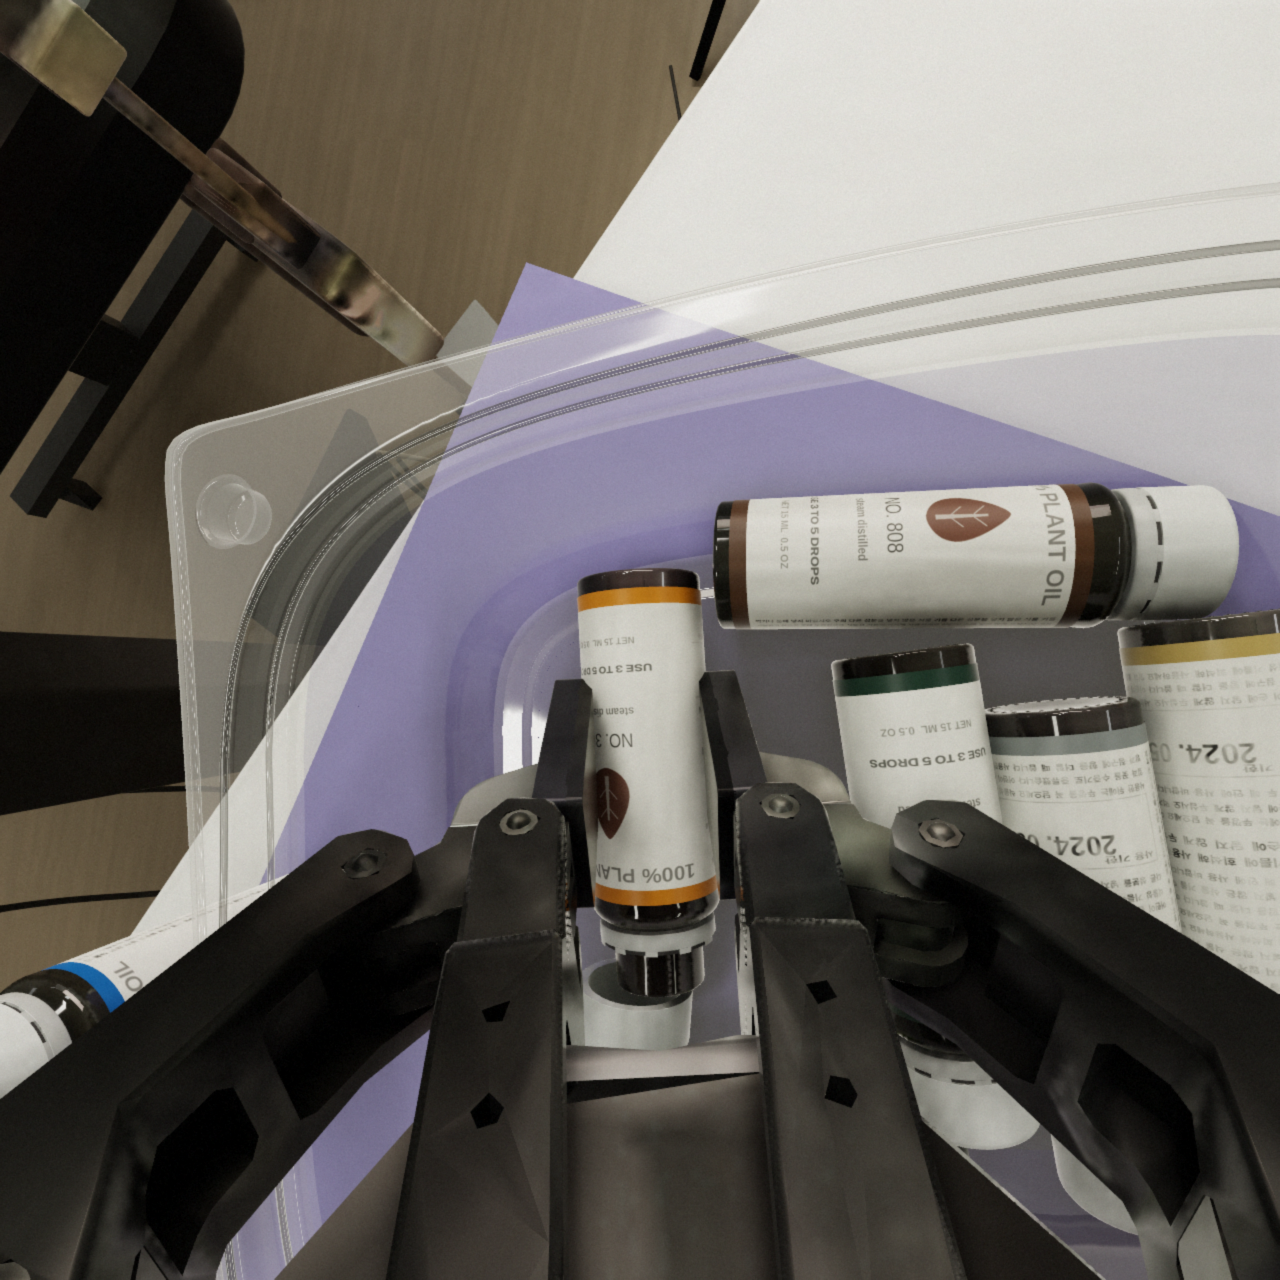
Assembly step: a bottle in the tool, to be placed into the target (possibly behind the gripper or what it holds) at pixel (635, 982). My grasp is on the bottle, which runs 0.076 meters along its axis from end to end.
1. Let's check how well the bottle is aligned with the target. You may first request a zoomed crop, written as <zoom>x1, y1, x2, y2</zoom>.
<zoom>400, 610, 870, 1080</zoom>
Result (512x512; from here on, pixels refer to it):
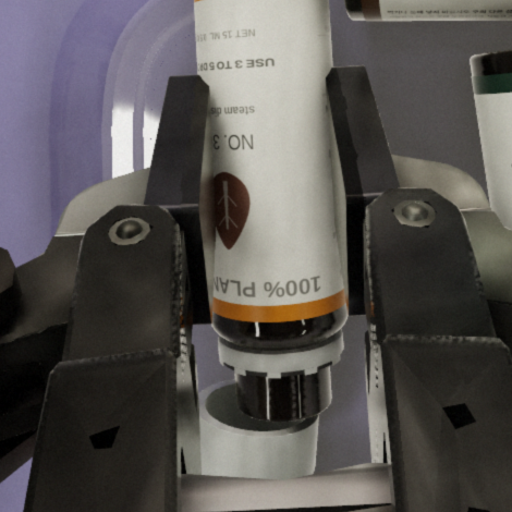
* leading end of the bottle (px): (284, 401)
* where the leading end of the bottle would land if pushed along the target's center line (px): (283, 408)

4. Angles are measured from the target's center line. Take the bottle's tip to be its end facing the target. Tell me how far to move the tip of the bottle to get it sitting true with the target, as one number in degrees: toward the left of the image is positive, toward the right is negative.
7°

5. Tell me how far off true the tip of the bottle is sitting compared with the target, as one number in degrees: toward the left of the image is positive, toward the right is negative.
-7°
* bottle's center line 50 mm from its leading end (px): (267, 109)
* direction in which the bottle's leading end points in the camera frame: [0.06, 1.00, -0.06]
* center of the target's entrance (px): (256, 405)
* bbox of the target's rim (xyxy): [205, 382, 308, 431]
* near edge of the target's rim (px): (254, 431)
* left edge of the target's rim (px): (205, 400)
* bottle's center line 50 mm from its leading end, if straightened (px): (302, 110)

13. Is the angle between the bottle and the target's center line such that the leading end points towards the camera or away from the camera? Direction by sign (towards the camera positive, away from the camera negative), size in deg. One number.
2

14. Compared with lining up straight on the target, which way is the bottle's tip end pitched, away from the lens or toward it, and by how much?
Toward the lens, 2°
